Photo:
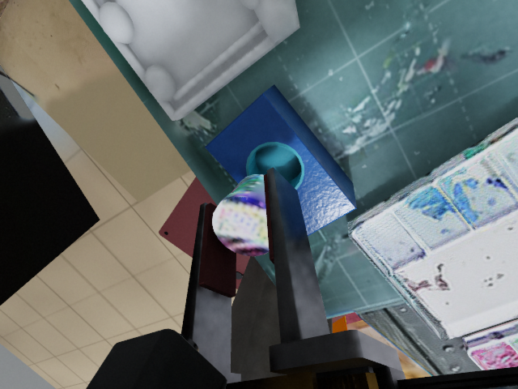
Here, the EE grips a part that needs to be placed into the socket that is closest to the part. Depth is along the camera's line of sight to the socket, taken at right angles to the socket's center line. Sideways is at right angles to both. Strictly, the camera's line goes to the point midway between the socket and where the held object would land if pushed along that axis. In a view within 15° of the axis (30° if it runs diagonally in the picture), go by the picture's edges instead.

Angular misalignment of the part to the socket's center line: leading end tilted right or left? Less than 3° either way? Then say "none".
none
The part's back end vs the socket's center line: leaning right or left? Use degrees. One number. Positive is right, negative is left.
-1
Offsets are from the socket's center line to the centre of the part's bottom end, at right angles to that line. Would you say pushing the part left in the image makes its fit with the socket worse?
Yes
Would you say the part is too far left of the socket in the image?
Yes
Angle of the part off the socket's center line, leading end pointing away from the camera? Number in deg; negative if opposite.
-1
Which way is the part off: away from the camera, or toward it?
away
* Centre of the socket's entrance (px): (274, 170)
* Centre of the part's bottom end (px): (260, 197)
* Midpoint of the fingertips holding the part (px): (247, 199)
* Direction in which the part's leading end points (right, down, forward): [0.23, -0.47, 0.85]
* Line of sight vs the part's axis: 32°
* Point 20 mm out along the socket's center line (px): (268, 185)
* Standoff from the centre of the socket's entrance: 18 mm
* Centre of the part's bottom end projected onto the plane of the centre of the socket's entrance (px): (266, 183)
